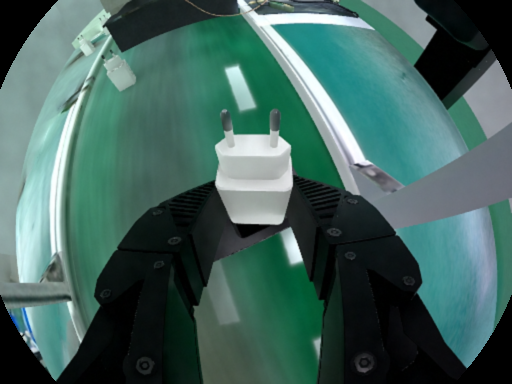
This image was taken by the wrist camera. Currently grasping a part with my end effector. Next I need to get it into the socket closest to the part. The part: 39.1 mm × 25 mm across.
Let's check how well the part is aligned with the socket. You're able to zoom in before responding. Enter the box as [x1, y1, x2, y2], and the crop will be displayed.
[160, 70, 390, 300]
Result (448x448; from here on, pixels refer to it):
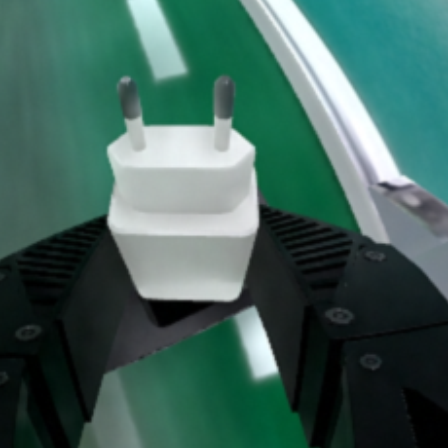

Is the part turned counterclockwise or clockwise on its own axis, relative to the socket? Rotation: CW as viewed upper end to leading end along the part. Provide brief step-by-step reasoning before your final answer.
Across its leading end, its midline runs from (140, 268) to (240, 271)
Matched to the socket, that would run from (143, 290) to (234, 250)
So it's rolled about 28° clockwise
Final answer: clockwise

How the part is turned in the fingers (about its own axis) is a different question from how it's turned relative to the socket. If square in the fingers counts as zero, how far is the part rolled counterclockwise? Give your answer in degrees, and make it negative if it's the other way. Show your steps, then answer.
Across its leading end, its midline runs from (140, 268) to (240, 271)
Square in the fingers, that would run from (139, 273) to (240, 267)
So it's rolled about 5° clockwise
Final answer: -5

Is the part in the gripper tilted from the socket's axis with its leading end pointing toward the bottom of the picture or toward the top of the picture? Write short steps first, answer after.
Leading end at (189, 270)
50 mm back along its center line: (184, 196)
If it were straight, that would be at (186, 234)
The difference has a component of 39.0 px toward the top of the picture
At about 3.61 px/mm, that's 39.0 / 3.61 = 10.8 mm
Its upper end leans asin(10.8 / 50) = 12° that way, so its leading end points toward the bottom of the picture
Final answer: down

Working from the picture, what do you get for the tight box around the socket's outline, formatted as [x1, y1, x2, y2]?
[123, 217, 256, 332]

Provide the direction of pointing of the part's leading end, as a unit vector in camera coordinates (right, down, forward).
[0.04, 0.47, 0.88]

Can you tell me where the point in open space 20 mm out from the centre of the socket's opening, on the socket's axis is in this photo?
(188, 263)

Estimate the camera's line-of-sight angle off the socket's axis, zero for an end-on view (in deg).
10

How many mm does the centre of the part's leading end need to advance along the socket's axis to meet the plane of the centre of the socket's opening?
Can't tell exactly from nearly end-on: roughly 0 to 9 mm. A look from the side would settle it.

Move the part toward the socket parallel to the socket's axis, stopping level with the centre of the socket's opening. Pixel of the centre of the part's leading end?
(190, 272)

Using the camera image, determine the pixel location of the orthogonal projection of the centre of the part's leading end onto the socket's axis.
(189, 270)

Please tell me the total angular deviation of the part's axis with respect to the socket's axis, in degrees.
13
